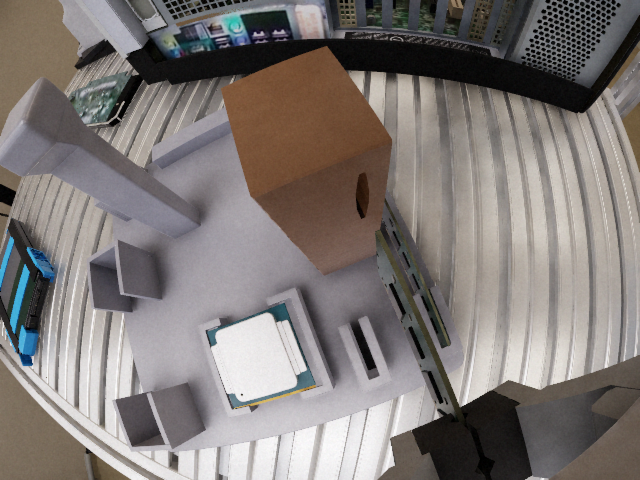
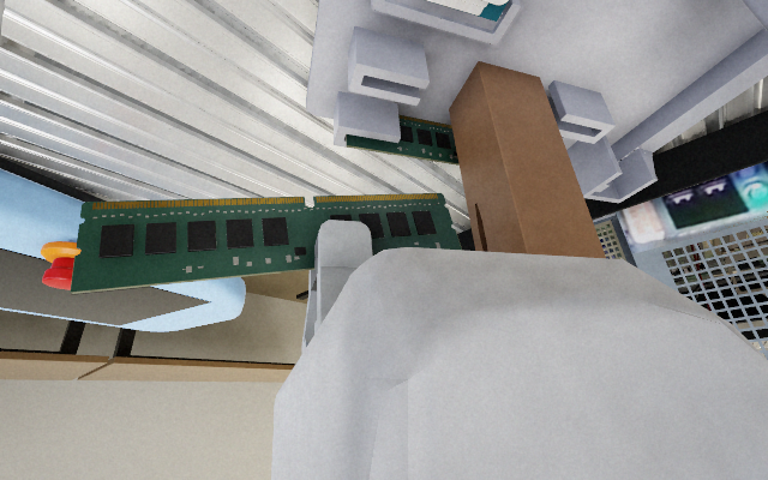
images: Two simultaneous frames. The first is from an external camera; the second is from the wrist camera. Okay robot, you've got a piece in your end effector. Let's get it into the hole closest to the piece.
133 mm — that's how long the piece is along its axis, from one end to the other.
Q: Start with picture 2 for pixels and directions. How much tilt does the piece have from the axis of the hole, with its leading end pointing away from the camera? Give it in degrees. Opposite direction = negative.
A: 5
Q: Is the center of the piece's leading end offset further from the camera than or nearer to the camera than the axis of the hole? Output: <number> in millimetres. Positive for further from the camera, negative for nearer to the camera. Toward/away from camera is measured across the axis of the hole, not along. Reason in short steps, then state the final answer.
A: Picture 2: leading end at (452, 222), hole at (481, 232)
Picture 1: leading end at (378, 254), hole at (362, 199)
Let g be the gap along the axis, d the offset away from picture 2's camera, and s the offset downward in picture 2
s ≈ -3.2 mm
In picture 2 it looks 13.1 mm out along the axis: 0.84 g + 0.54 d + 0.01 s = 13.1
In picture 1 it looks -2.4 mm across the axis (right is positive): 0.76 d + 0.64 s = -2.4
Solving: g = 15.9 mm, d = -0.5 mm
Final answer: -0.5
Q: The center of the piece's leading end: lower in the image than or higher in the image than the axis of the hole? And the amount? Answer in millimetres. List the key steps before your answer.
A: Leading end at (452, 222), hole at (481, 232)
Gap along the axis ≈ 15.9 mm
Pushed straight in, it lands at (483, 225)
Its miss has a component of 7.0 px toward the top of the picture
Scale that way ≈ 2.19 px/mm
Offset = 7.0 / 2.19 = 3.2 mm
Final answer: 3.2 mm higher
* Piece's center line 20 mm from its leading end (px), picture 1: (408, 320)
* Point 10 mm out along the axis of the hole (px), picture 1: (377, 230)
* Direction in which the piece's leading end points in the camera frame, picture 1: [-0.32, -0.83, 0.46]
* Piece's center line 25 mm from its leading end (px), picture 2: (400, 225)
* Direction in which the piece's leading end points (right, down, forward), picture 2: [0.93, -0.07, 0.36]
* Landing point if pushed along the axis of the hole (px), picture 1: (356, 205)
